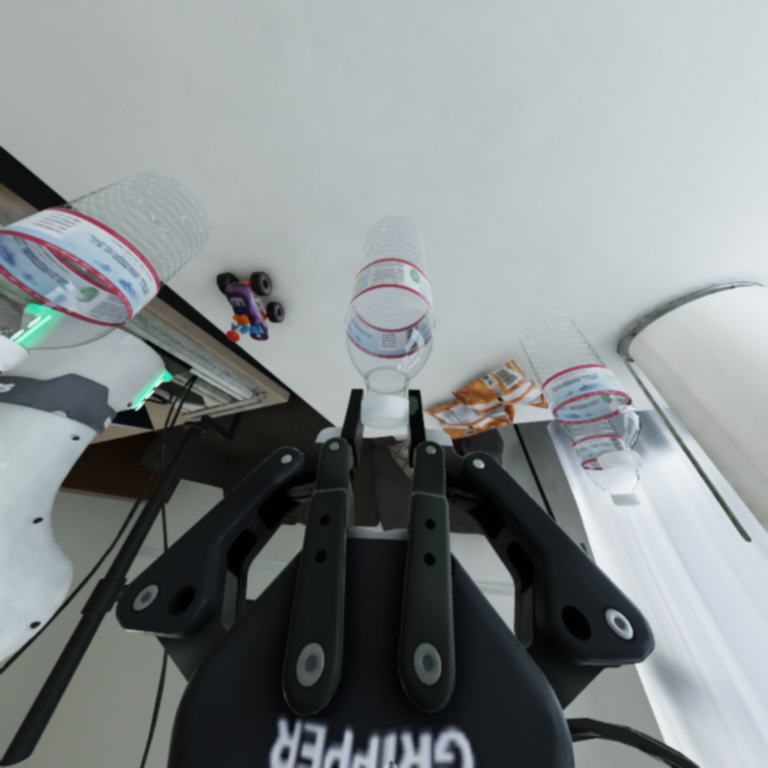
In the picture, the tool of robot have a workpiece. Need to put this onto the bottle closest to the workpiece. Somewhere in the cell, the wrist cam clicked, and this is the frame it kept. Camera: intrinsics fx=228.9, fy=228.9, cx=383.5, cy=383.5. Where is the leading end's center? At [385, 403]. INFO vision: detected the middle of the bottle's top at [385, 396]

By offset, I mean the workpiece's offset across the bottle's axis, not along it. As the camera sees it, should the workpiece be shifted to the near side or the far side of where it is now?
the near side

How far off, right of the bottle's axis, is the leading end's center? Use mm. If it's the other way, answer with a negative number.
0

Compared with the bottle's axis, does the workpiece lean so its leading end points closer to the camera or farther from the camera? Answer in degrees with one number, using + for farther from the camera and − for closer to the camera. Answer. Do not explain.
-11

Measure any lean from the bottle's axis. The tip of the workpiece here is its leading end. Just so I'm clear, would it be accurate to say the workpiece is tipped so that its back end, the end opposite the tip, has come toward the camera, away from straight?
No

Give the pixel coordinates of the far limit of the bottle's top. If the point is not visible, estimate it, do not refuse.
[385, 406]

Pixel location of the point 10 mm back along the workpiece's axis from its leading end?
[385, 420]

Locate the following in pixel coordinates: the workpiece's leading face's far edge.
[385, 411]

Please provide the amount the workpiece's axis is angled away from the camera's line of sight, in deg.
71 degrees

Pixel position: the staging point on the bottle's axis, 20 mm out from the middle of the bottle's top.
[384, 429]

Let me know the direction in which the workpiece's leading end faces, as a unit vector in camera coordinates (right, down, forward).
[0.04, -0.91, 0.41]

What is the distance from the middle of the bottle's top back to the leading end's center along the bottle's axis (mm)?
3 mm

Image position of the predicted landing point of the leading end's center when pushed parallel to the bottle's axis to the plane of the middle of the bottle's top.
[385, 398]
